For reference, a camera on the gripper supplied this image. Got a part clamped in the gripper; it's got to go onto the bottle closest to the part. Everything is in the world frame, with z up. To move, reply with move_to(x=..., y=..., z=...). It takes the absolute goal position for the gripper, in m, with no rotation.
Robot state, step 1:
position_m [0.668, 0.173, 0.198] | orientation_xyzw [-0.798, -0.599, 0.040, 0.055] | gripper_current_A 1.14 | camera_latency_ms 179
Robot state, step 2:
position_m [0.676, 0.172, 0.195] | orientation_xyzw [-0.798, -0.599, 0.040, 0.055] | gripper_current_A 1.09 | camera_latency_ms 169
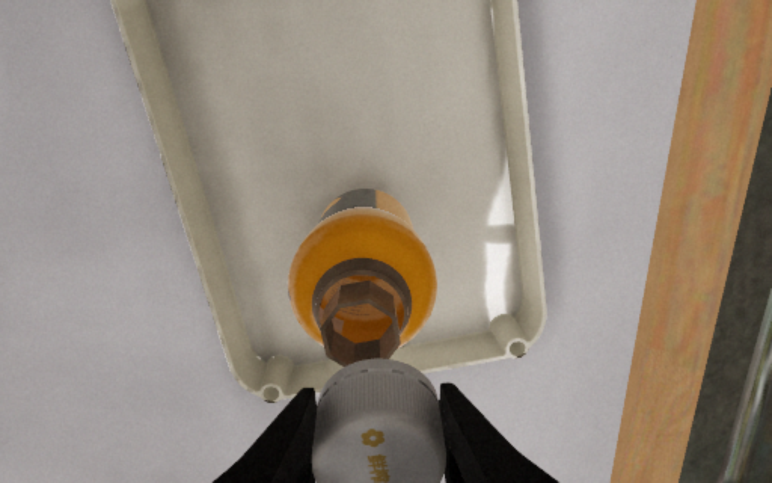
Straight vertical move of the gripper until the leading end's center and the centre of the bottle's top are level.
move_to(x=0.676, y=0.172, z=0.167)

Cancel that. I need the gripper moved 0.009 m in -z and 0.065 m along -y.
move_to(x=0.676, y=0.107, z=0.186)

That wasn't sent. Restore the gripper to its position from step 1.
move_to(x=0.668, y=0.173, z=0.198)
